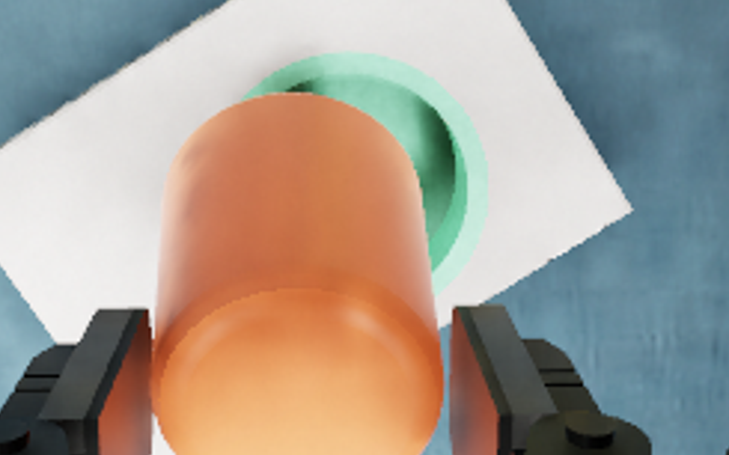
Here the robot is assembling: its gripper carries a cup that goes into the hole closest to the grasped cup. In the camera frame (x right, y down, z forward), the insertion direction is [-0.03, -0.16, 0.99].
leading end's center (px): (292, 209)
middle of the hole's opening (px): (348, 192)
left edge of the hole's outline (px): (227, 193)
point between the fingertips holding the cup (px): (302, 386)
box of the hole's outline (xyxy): [228, 73, 467, 307]
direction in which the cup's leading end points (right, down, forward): [-0.03, -0.41, 0.91]
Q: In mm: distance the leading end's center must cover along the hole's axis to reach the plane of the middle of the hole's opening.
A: Hard to tell from nearly end-on: probably 12 to 34 mm. A look from the side would help.
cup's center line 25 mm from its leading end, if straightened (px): (291, 250)
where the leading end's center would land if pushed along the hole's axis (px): (292, 187)
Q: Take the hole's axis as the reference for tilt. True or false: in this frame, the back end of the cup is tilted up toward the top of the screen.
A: False
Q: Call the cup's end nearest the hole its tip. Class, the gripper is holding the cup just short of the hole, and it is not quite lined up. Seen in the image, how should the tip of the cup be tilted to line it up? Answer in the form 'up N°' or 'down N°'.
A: down 14.9°
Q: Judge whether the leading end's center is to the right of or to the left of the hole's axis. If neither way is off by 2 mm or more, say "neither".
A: left
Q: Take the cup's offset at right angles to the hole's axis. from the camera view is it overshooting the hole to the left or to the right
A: to the left
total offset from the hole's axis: 11 mm
